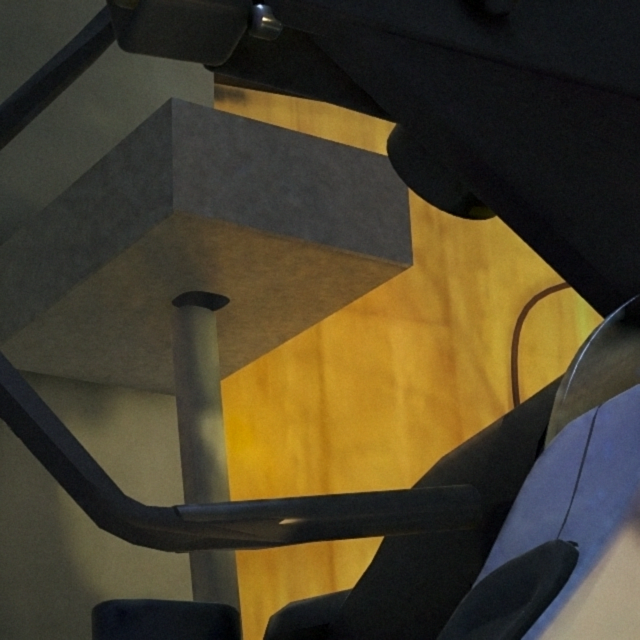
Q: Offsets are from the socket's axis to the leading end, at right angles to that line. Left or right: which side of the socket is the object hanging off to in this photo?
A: left
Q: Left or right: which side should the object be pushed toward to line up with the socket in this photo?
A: right
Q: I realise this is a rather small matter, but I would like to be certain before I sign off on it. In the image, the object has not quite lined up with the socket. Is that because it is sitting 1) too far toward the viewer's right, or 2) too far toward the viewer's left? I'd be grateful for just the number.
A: 2
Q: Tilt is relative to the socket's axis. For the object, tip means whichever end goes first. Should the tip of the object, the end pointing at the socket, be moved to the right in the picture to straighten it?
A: Yes
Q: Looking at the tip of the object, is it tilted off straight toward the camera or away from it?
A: Away
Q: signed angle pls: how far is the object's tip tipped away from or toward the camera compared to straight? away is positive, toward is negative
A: +7°
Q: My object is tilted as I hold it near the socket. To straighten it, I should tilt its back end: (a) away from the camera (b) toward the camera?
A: a
